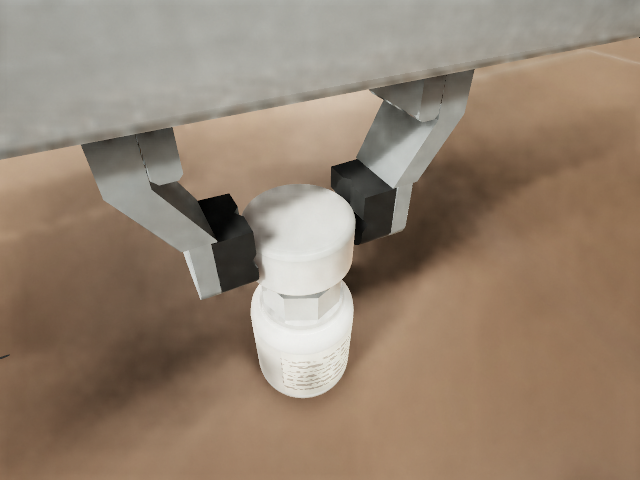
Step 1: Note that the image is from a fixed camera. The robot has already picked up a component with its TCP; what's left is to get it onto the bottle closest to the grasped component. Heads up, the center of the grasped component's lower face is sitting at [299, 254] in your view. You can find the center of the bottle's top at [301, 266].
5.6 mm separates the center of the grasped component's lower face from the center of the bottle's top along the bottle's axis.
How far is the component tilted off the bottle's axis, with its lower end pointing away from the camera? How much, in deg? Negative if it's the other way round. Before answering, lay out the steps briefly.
Lower end at [299, 254]
10 mm back along its center line: [298, 228]
If it were straight, that would be at [298, 229]
The difference has a component of 1.0 px away from the camera
At about 2.65 px/mm, that's 1.0 / 2.65 = 0.4 mm
Its tail end leans asin(0.4 / 10) = 2° that way, so its lower end points toward the camera
So: -2
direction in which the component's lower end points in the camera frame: [-0.01, 0.73, 0.69]
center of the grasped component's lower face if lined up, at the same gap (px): [300, 253]
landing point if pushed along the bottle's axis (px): [299, 268]
